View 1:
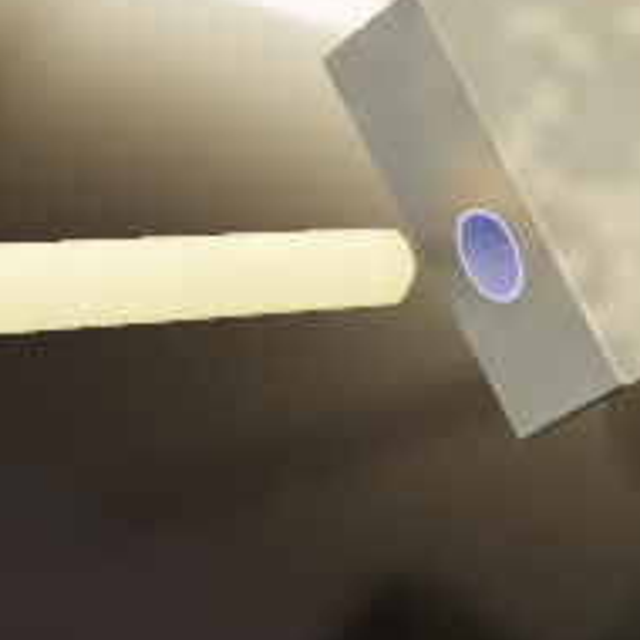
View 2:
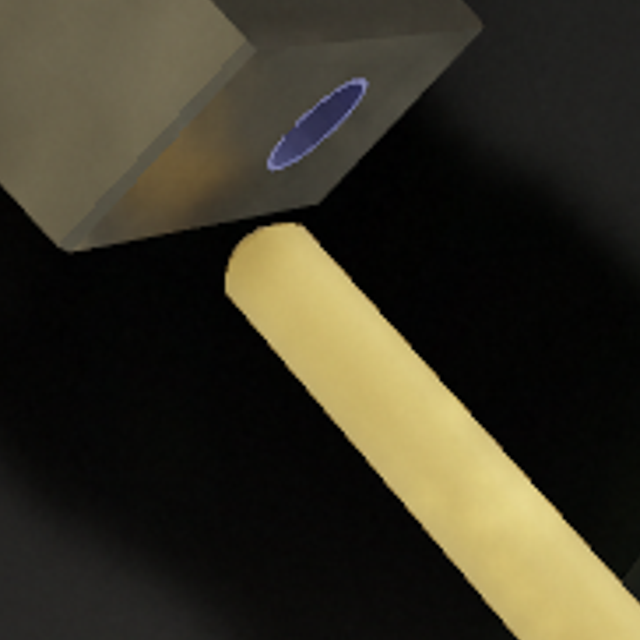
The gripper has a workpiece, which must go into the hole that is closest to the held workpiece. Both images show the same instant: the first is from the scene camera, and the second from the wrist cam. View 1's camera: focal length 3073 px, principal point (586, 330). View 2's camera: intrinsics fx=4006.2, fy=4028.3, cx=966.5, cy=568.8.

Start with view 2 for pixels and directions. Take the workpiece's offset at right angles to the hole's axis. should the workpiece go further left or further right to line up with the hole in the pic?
further right
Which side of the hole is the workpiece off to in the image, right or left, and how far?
Left, 6.8 mm
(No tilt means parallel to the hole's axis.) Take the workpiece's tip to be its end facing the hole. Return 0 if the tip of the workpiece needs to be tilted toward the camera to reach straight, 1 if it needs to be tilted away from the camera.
0
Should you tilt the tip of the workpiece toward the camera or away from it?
toward
